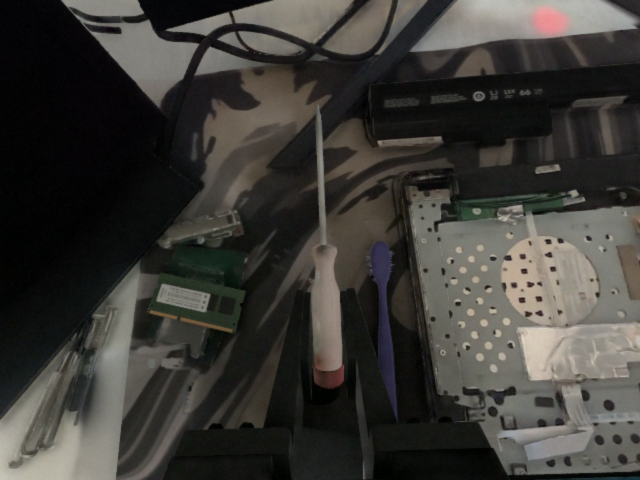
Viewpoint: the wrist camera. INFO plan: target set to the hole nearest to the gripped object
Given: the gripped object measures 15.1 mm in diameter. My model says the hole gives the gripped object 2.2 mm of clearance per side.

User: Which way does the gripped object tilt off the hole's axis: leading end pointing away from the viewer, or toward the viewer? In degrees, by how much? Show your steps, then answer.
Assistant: Leading end at (329, 382)
50 mm back along its center line: (325, 282)
If it were straight, that would be at (327, 285)
The difference has a component of 4.0 px away from the viewer
At about 0.67 px/mm, that's 4.0 / 0.67 = 6.0 mm
Its tail end leans asin(6.0 / 50) = 7° that way, so its leading end points toward the viewer
=> toward, 7°
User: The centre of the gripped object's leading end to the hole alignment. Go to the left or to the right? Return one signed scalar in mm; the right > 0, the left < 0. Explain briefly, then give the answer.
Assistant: Leading end at (329, 382), hole at (320, 390)
Gap along the axis ≈ 0.7 mm
Pushed straight in, it lands at (329, 383)
Its miss has a component of 9.1 px to the right
Scale that way ≈ 2.04 px/mm
Offset = 9.1 / 2.04 = 4.5 mm
=> -4.5
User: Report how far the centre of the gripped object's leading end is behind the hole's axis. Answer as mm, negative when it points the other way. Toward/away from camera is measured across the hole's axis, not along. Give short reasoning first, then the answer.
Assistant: Leading end at (329, 382), hole at (320, 390)
Gap along the axis ≈ 0.7 mm
Pushed straight in, it lands at (329, 383)
Its miss has a component of 6.7 px away from the viewer
Scale that way ≈ 1.37 px/mm
Offset = 6.7 / 1.37 = 4.9 mm
=> 4.9
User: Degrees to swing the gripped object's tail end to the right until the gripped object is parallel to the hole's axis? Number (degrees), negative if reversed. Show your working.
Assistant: Leading end at (329, 382)
50 mm back along its center line: (325, 282)
If it were straight, that would be at (327, 285)
The difference has a component of 2.2 px to the left
At about 2.09 px/mm, that's 2.2 / 2.09 = 1.1 mm
Its tail end leans asin(1.1 / 50) = 1° that way, so its leading end points to the right
=> 1
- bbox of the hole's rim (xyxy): [299, 377, 340, 405]
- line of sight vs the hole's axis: 53°
